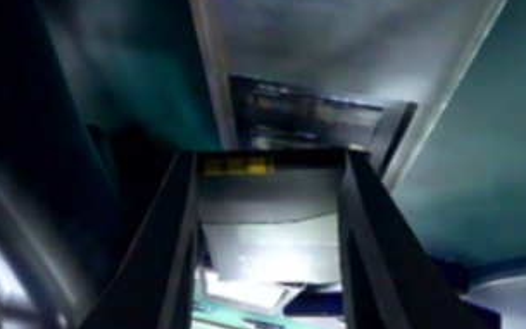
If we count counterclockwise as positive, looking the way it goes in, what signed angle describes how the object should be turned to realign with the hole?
-2°
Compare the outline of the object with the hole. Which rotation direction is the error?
Counterclockwise
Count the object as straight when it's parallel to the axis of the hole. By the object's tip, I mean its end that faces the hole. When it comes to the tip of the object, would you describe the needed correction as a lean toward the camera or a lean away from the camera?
Toward
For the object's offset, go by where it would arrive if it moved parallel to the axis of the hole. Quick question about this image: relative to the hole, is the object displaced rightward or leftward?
It's displaced leftward.
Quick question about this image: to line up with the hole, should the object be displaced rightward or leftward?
It should be displaced rightward.
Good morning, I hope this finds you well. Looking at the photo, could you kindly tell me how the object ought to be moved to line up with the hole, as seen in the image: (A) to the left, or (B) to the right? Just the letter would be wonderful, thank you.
B
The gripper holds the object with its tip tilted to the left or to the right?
The tip is tilted to the left.
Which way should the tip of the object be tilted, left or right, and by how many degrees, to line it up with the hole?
Right, 11 degrees
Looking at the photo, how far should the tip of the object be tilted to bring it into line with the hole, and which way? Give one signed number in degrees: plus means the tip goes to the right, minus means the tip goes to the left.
11°
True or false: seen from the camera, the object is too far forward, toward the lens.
False
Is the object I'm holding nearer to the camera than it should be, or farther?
It's farther than it should be.
